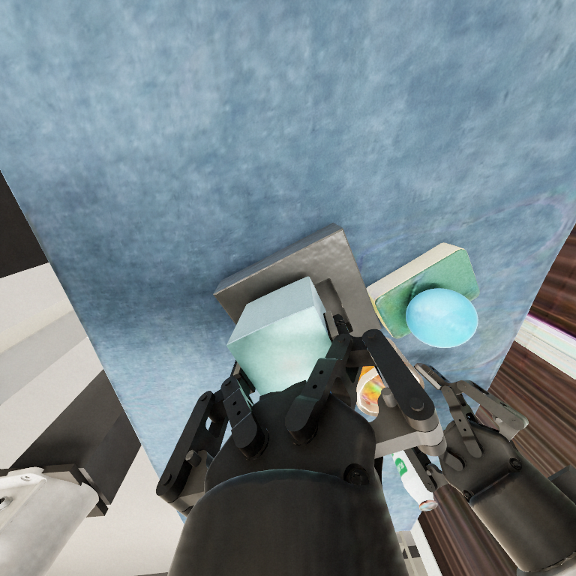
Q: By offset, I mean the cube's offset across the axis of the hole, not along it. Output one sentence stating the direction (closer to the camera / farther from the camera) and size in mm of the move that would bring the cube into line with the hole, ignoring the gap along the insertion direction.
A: Move it 16.1 mm farther from the camera.
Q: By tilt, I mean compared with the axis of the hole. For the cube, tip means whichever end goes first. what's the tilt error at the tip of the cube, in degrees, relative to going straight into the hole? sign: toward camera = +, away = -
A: -4°
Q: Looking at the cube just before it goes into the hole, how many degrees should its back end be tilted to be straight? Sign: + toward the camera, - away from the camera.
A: -4°
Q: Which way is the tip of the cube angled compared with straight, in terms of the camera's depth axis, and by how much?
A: Away from the camera, 4°
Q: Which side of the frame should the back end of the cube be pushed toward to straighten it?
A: Right
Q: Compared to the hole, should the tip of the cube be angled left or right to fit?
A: Left.
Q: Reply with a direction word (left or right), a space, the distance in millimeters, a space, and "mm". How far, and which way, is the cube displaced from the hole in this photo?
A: left 20.5 mm
